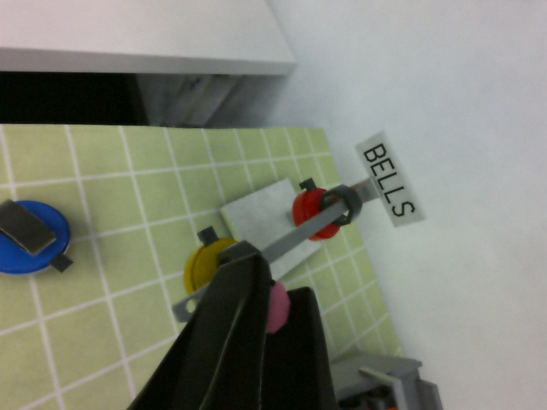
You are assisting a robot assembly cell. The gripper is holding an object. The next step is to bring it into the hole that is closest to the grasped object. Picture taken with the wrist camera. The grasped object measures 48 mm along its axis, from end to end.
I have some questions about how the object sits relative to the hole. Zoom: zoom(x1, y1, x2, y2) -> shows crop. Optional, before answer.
zoom(130, 260, 230, 360)
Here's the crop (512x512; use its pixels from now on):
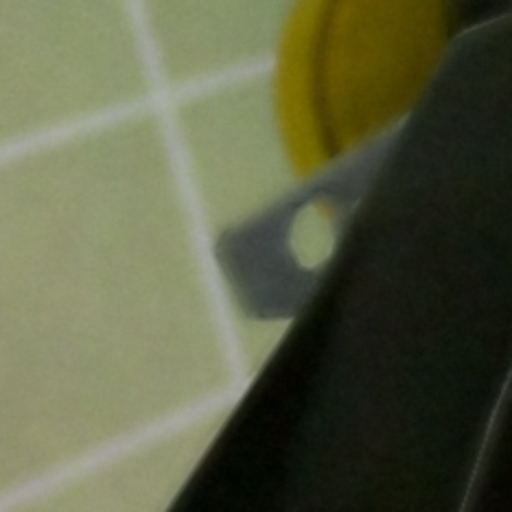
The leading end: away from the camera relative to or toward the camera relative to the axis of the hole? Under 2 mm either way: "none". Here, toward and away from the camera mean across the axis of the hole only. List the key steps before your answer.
Leading end at (341, 226), hole at (327, 234)
Gap along the axis ≈ 12.6 mm
Pushed straight in, it lands at (289, 228)
Its miss has a component of 38.6 px toward the camera
Scale that way ≈ 10.9 px/mm
Offset = 38.6 / 10.9 = 3.5 mm
Final answer: toward
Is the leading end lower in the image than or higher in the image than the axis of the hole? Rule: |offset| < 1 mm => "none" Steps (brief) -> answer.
Leading end at (341, 226), hole at (327, 234)
Gap along the axis ≈ 12.6 mm
Pushed straight in, it lands at (289, 228)
Its miss has a component of 7.1 px up in the image
Scale that way ≈ 11.79 px/mm
Offset = 7.1 / 11.79 = 0.6 mm
Final answer: none
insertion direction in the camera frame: [-0.57, 0.28, 0.77]
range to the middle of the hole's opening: 14.6 cm
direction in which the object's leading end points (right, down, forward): [-0.67, 0.24, 0.70]
